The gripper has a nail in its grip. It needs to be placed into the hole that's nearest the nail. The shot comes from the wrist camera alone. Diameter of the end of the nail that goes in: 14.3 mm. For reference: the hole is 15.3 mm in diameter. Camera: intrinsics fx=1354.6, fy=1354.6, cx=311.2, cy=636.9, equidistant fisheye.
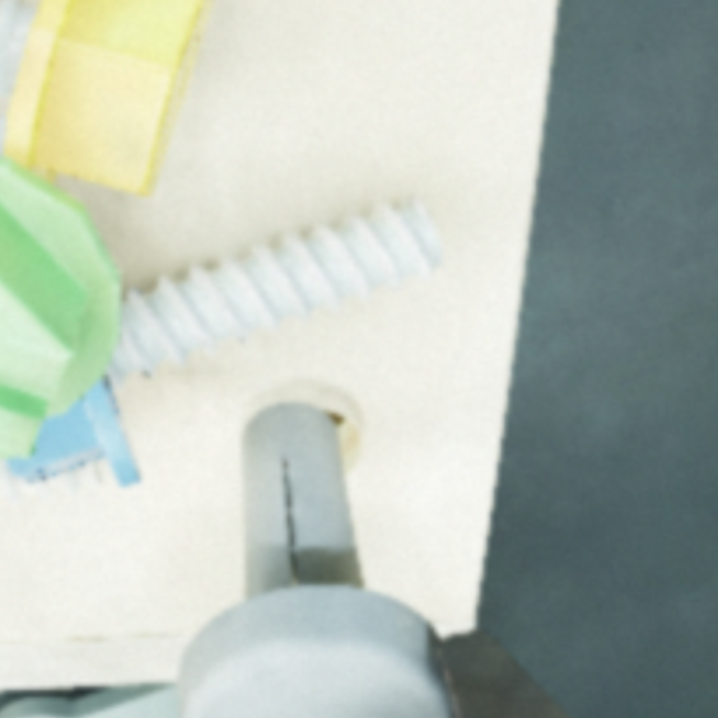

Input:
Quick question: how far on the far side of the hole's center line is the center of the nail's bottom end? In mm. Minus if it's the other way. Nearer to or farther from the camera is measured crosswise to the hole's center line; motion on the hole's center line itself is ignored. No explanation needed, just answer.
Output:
-3.3
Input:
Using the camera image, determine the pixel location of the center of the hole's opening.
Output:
(309, 450)
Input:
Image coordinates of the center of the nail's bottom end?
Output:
(289, 438)
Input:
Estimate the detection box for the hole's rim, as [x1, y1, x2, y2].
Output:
[257, 410, 362, 488]
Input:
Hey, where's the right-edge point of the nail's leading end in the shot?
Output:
(338, 433)
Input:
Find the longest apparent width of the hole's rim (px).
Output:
105
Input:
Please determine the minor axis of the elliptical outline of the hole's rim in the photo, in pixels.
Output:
78
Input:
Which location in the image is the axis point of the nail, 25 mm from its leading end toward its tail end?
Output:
(301, 560)
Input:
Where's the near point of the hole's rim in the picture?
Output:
(305, 409)
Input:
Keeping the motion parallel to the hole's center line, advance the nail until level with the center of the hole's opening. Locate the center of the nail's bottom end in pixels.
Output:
(289, 435)
